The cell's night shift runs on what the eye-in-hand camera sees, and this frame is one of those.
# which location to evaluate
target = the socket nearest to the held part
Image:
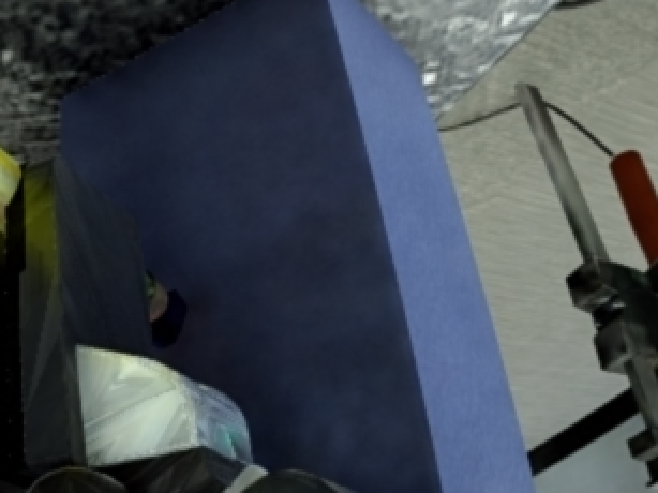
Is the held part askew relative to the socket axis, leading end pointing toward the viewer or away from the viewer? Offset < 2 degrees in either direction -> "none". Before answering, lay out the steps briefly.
Leading end at (150, 303)
10 mm back along its center line: (117, 279)
If it were straight, that would be at (107, 279)
The difference has a component of 8.5 px toward the viewer
At about 4.94 px/mm, that's 8.5 / 4.94 = 1.7 mm
Its rear end leans asin(1.7 / 10) = 10° that way, so its leading end points away from the viewer
Final answer: away
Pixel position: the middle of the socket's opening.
(158, 319)
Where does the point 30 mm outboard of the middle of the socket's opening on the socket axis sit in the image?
(19, 240)
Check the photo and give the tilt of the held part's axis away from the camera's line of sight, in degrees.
35
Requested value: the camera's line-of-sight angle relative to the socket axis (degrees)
43
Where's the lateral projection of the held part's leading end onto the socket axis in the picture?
(143, 310)
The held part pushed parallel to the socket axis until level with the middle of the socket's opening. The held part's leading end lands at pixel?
(165, 312)
